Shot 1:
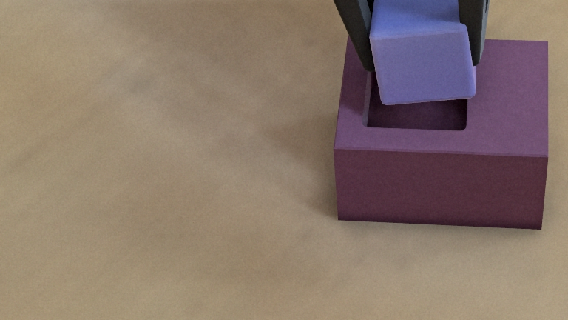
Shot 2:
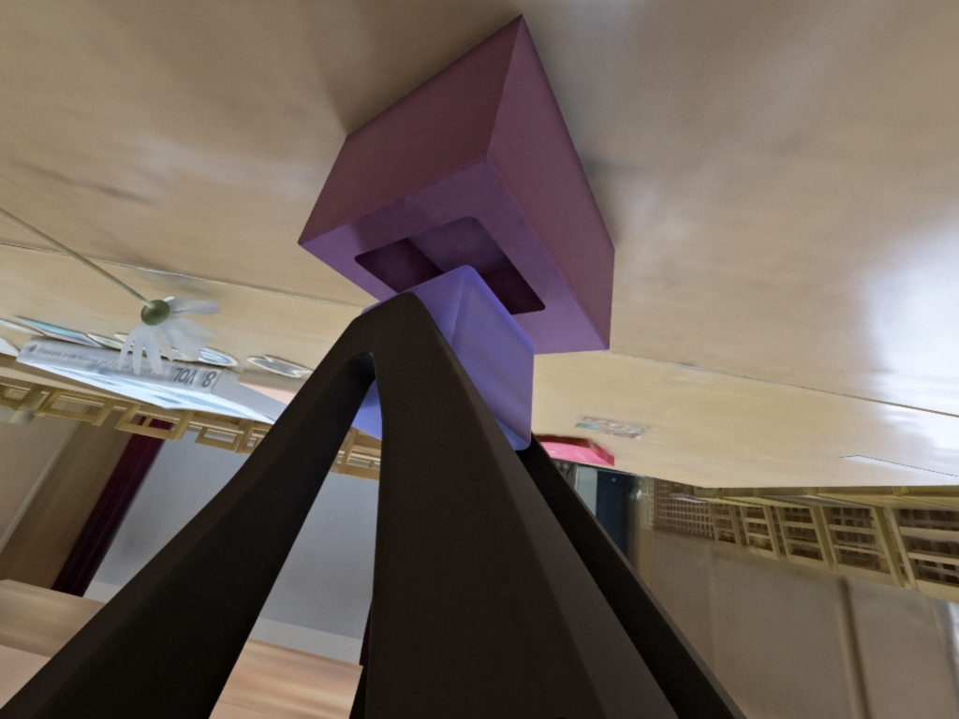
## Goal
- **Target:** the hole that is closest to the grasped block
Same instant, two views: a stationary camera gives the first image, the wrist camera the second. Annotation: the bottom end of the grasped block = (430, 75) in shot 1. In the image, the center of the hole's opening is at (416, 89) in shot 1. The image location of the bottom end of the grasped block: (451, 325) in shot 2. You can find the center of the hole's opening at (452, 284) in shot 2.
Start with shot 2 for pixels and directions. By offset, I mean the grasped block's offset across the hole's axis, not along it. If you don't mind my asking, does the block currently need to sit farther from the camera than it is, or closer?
closer
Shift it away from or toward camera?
Toward
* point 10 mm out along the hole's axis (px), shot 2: (442, 323)
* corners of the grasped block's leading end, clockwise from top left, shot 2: (360, 306), (470, 258), (536, 343), (438, 368)
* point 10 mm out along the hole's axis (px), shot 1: (416, 66)
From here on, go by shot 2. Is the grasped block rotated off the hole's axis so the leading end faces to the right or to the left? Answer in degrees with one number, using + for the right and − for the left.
-1
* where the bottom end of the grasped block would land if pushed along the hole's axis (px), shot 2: (458, 295)
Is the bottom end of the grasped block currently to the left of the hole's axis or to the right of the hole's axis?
right
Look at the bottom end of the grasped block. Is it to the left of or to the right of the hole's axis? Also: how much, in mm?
right, 2.0 mm
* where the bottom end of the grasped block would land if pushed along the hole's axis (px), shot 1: (430, 93)
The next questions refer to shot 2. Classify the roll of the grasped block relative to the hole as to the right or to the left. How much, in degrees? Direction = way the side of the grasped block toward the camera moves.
left, 1°
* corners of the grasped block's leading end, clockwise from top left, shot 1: (387, 51), (477, 43), (475, 99), (381, 107)
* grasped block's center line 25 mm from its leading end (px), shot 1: (419, 6)
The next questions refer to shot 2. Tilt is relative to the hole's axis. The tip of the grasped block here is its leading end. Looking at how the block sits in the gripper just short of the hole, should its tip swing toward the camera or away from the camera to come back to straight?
Its tip should swing 13° toward the camera.
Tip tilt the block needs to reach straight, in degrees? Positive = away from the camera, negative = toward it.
-13°
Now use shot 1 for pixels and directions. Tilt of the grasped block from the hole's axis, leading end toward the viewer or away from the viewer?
toward
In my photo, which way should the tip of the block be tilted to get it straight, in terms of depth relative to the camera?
Away from the camera
